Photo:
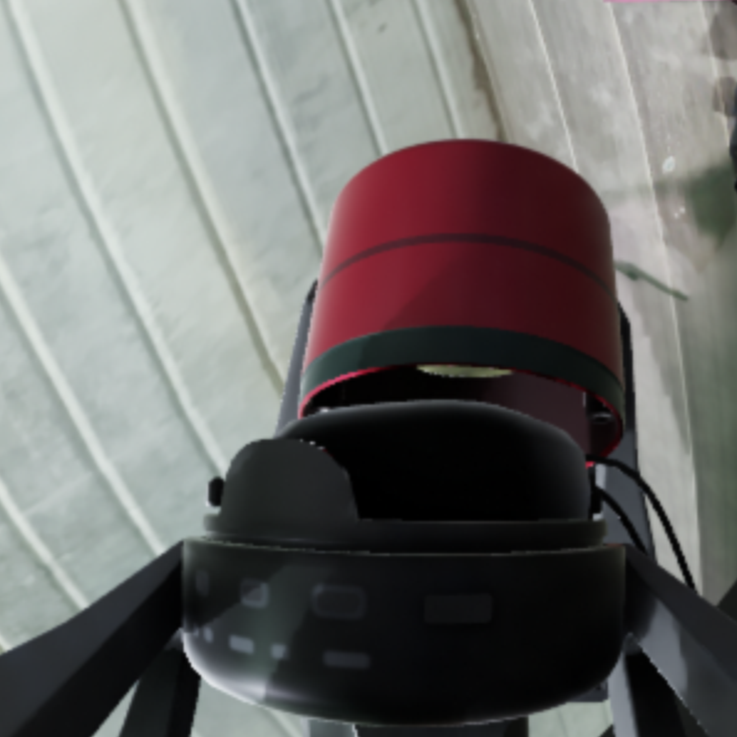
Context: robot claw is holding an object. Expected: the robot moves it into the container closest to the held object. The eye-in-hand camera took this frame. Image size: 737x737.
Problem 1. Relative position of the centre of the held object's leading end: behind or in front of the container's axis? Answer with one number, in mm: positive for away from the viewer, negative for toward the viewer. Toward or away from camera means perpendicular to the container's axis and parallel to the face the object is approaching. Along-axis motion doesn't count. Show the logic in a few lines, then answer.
Leading end at [431, 412], container at [460, 437]
Gap along the axis ≈ 7.1 mm
Pushed straight in, it lands at [434, 372]
Its miss has a component of 62.3 px toward the viewer
Scale that way ≈ 2.19 px/mm
Offset = 62.3 / 2.19 = 28.4 mm
Answer: -28.4
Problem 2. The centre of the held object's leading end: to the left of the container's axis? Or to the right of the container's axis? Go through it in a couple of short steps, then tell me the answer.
Leading end at [431, 412], container at [460, 437]
Gap along the axis ≈ 7.1 mm
Pushed straight in, it lands at [434, 372]
Its miss has a component of 29.7 px to the left
Scale that way ≈ 5.51 px/mm
Offset = 29.7 / 5.51 = 5.4 mm
Answer: left
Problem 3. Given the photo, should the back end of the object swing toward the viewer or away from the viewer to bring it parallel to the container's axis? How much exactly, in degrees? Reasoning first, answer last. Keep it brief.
If it were straight, the object would be seen about 67° from end-on
It's seen about 81° from end-on
Its back end leans 81 - 67 = 14° away from the viewer, so its leading end points toward the viewer
Answer: toward, 14°
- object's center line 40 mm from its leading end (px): [426, 663]
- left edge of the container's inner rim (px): [304, 426]
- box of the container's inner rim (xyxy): [304, 366, 618, 484]
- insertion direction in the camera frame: [0.10, -0.85, 0.52]
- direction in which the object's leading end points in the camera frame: [0.02, -0.95, 0.30]
